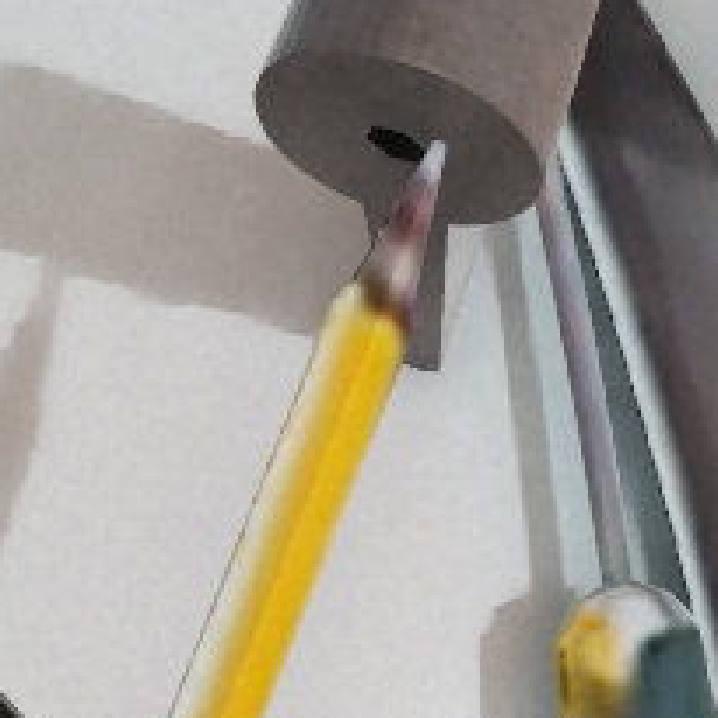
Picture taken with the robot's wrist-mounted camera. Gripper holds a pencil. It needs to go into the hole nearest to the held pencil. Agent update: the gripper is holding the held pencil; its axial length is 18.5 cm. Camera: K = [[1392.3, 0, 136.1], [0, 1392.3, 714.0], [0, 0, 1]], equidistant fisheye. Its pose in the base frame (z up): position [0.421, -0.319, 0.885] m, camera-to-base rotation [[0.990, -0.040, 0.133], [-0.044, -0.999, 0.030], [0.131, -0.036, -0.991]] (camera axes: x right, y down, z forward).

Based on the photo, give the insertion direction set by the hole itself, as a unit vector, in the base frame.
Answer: [0.39, 0.92, 0.00]

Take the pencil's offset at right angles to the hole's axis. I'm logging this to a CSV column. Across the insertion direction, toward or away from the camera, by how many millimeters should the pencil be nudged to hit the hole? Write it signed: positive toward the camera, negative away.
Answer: -6

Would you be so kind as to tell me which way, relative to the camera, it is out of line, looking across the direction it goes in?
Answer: Toward the camera

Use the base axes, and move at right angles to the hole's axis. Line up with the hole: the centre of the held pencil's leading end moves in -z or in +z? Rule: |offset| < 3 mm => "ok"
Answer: -z

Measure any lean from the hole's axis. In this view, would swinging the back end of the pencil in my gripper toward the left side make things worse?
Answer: Yes

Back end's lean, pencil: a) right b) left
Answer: b

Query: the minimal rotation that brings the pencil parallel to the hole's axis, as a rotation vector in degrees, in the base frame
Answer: [-6, 3, 1]

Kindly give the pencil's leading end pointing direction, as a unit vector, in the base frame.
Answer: [0.40, 0.91, 0.11]

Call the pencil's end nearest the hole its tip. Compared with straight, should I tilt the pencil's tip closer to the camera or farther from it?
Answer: Farther from the camera.

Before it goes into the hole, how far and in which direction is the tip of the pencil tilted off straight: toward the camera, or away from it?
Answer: 6.4° toward the camera

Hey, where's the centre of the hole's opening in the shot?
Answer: [397, 145]

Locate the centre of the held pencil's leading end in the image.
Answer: [439, 143]

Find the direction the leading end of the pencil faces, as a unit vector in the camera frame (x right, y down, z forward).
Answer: [0.37, -0.93, -0.03]

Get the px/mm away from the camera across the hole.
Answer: 3.8

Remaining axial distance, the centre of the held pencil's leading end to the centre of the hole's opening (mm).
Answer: 1 mm

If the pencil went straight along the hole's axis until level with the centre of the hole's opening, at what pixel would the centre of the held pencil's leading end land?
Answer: [441, 137]

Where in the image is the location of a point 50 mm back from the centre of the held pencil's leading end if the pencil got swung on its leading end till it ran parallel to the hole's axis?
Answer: [314, 500]
